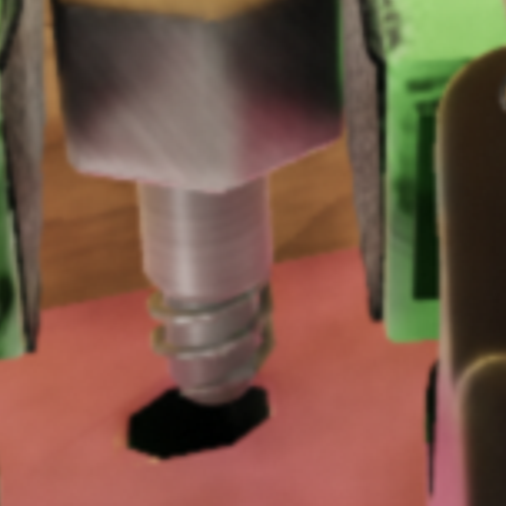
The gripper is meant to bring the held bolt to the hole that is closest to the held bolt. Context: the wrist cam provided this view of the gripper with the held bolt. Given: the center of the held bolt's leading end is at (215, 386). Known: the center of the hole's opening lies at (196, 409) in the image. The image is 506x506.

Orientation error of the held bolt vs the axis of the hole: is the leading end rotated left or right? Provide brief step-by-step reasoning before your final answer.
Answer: Leading end at (215, 386)
30 mm back along its center line: (194, 39)
If it were straight, that would be at (138, 30)
The difference has a component of 52.4 px right
At about 13.65 px/mm, that's 52.4 / 13.65 = 3.8 mm
Its back end leans asin(3.8 / 30) = 7° that way, so its leading end points left
=> Left
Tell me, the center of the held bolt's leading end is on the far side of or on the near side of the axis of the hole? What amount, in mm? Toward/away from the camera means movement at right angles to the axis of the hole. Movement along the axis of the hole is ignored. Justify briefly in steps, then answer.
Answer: Leading end at (215, 386), hole at (196, 409)
Gap along the axis ≈ 1.9 mm
Pushed straight in, it lands at (220, 408)
Its miss has a component of 4.0 px to the near side
Scale that way ≈ 6.29 px/mm
Offset = 4.0 / 6.29 = 0.6 mm
=> Near side, 0.6 mm
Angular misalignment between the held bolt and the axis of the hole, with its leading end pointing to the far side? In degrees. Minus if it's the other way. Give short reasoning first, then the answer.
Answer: If it were straight, the held bolt would be seen about 62° from end-on
It's seen about 55° from end-on
Its back end leans 62 - 55 = 7° to the near side, so its leading end points to the far side
=> 7
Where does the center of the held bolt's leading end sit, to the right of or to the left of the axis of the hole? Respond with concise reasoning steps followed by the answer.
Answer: Leading end at (215, 386), hole at (196, 409)
Gap along the axis ≈ 1.9 mm
Pushed straight in, it lands at (220, 408)
Its miss has a component of 24.0 px right
Scale that way ≈ 12.76 px/mm
Offset = 24.0 / 12.76 = 1.9 mm
=> Right
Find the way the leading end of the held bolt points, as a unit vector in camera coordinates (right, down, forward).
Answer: [0.03, 0.93, 0.36]
